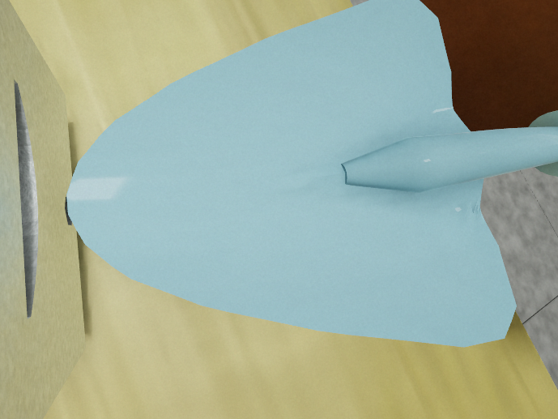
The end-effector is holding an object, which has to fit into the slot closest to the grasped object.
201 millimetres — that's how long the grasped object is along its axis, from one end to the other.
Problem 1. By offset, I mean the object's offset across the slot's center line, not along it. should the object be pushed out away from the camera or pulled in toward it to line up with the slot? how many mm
pulled in toward the camera, 2 mm

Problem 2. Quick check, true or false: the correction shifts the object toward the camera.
True

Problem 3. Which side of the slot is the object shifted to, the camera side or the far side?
The far side, 2 mm.

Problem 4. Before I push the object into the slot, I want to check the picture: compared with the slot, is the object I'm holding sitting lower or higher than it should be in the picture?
lower

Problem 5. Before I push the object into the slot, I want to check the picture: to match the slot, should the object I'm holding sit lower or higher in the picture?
higher
